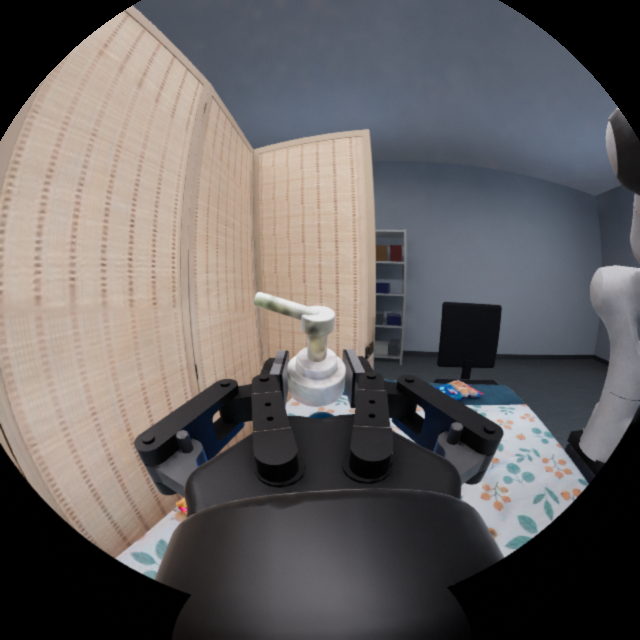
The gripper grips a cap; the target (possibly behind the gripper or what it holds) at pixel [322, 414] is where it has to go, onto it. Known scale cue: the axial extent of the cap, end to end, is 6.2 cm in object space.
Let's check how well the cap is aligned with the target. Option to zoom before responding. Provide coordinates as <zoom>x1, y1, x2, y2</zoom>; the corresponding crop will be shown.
<zoom>250, 300, 380, 430</zoom>
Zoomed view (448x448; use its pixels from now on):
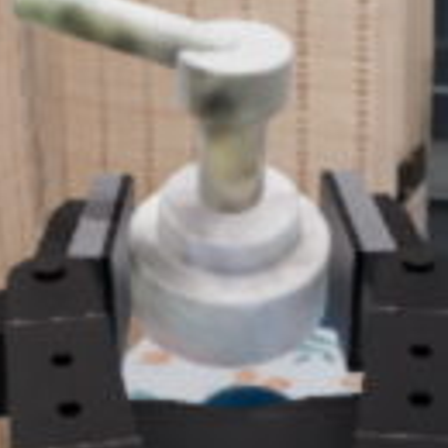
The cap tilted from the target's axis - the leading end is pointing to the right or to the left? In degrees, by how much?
1° left
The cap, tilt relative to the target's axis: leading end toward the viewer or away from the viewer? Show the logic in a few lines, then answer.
If it were straight, the cap would be seen about 66° from end-on
It's seen about 46° from end-on
Its back end leans 66 - 46 = 20° toward the viewer, so its leading end points away from the viewer
=> Away
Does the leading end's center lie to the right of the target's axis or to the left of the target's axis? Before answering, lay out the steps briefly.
Leading end at (227, 299), target at (249, 395)
Gap along the axis ≈ 19.4 mm
Pushed straight on, it lands at (227, 389)
Its miss has a component of 22.0 px to the left
Scale that way ≈ 5.22 px/mm
Offset = 22.0 / 5.22 = 4.2 mm
=> Left
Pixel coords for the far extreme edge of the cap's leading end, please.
(229, 237)
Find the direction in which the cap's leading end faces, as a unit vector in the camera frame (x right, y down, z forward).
[-0.03, 0.88, 0.48]
